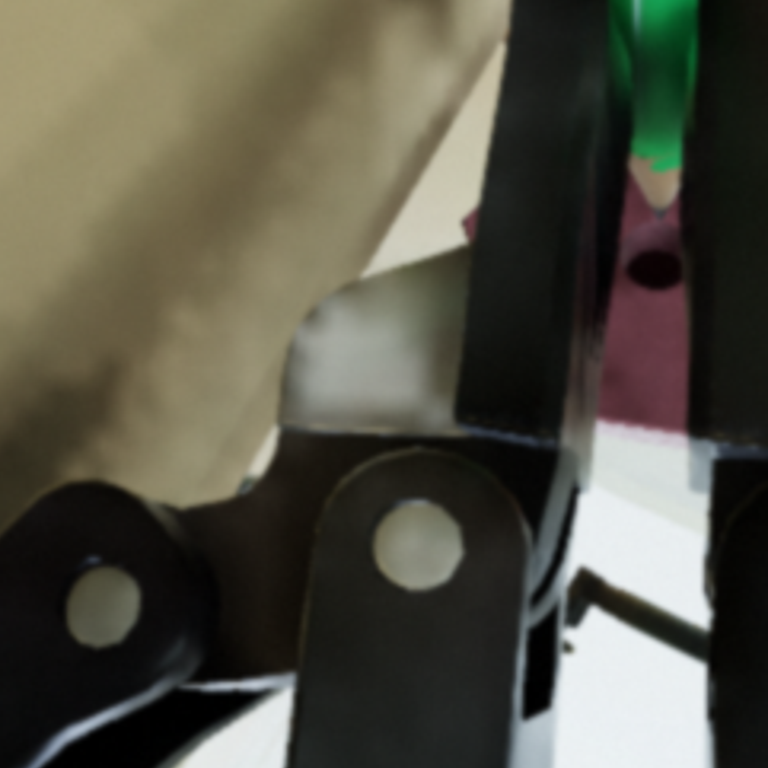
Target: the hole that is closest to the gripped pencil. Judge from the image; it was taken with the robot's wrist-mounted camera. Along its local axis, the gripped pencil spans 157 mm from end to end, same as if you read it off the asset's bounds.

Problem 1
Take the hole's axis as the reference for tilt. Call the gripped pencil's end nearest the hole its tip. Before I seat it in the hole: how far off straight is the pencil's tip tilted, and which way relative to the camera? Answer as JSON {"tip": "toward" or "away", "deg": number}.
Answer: {"tip": "toward", "deg": 4.6}

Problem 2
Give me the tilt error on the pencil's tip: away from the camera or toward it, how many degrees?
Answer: Toward the camera, 4.6°

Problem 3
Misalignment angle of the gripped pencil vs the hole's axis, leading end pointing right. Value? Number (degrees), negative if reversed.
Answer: 0.9

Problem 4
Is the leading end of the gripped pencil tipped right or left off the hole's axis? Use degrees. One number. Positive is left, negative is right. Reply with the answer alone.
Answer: -0.9

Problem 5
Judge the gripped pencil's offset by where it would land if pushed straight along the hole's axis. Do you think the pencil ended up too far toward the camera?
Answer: No

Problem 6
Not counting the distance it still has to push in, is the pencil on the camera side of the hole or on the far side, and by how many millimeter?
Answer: On the far side, 1.8 mm.

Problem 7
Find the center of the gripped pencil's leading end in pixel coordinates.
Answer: (660, 218)

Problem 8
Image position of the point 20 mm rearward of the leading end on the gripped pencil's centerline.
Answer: (658, 139)

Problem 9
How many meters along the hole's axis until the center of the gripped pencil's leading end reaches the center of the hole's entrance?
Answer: 0.0086 m

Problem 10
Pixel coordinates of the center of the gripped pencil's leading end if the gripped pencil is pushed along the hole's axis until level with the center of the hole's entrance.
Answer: (659, 240)
